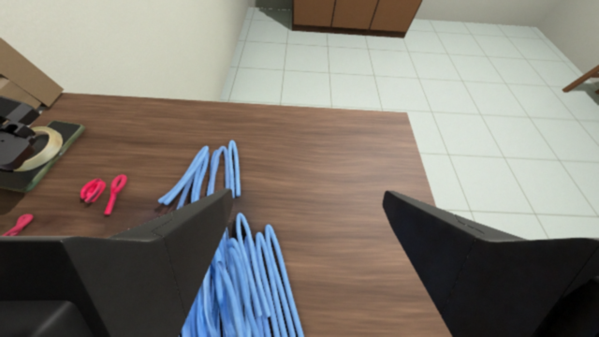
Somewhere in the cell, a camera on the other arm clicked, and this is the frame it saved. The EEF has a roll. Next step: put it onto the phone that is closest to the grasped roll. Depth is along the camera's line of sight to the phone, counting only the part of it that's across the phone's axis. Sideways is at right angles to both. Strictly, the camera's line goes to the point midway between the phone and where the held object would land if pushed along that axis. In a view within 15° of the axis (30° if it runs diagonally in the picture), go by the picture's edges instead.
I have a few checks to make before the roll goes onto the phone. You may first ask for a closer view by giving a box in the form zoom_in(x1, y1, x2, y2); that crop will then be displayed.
zoom_in(0, 90, 150, 240)
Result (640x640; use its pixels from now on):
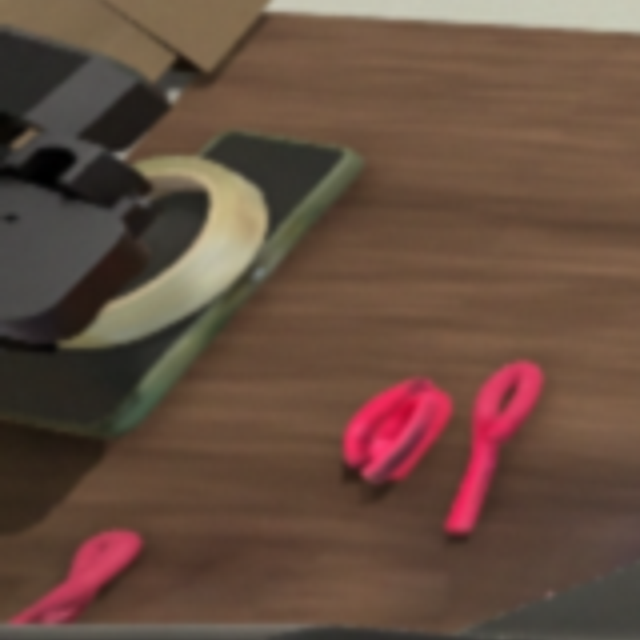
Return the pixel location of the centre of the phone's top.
[164, 264]
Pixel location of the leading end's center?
[150, 255]
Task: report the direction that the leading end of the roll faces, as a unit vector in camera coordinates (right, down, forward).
[-0.03, 0.46, 0.89]
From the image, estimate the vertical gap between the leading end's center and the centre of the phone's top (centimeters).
0.30
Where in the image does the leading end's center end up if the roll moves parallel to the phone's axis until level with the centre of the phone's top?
[157, 259]
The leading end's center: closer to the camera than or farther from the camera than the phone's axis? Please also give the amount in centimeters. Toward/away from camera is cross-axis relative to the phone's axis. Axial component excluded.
Hard to tell from this view: somewhere between 0.10 cm closer and 0.90 cm farther. A closer look or another angle would help.
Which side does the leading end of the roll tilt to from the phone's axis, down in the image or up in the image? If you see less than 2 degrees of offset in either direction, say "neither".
neither
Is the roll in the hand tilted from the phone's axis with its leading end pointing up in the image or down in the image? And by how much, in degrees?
1 degree up
